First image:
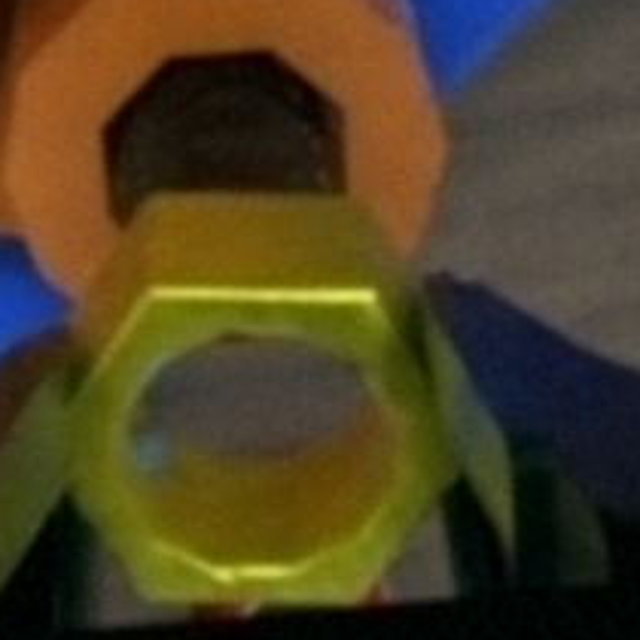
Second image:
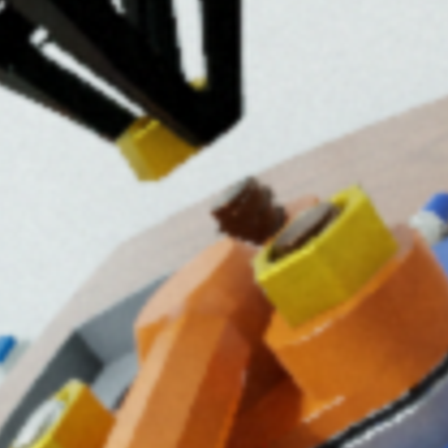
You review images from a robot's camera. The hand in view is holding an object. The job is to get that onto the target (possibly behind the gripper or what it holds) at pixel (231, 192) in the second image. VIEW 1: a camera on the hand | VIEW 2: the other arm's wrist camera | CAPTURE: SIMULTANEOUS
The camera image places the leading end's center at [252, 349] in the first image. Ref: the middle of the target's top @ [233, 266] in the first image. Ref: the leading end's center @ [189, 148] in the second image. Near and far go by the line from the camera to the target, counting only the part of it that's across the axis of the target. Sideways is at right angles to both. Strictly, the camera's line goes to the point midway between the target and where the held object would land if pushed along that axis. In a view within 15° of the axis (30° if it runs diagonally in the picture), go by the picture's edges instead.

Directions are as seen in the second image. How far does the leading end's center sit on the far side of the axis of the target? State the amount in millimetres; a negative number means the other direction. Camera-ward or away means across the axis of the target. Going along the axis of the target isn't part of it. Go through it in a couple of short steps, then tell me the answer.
The second image: leading end at [189, 148], target at [231, 192]
The first image: leading end at [252, 349], target at [233, 266]
Let g be the gap along the axis, d the offset away from the second image's camera, and s the offset to the right in the second image
s ≈ -3.1 mm
In the second image it looks 19.5 mm out along the axis: 0.98 g + 0.19 d = 19.5
In the first image it looks 0.5 mm across the axis (right is positive): 0.9 d - 0.45 s = 0.5
Solving: g = 20.1 mm, d = -1.0 mm
So: -1.0

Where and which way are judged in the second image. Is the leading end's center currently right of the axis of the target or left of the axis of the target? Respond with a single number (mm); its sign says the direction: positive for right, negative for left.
-3.1
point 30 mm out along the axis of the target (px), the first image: [262, 446]
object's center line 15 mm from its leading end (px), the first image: [256, 448]
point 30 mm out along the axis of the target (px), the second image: [181, 115]
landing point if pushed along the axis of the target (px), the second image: [223, 199]
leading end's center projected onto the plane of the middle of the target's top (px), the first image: [234, 235]
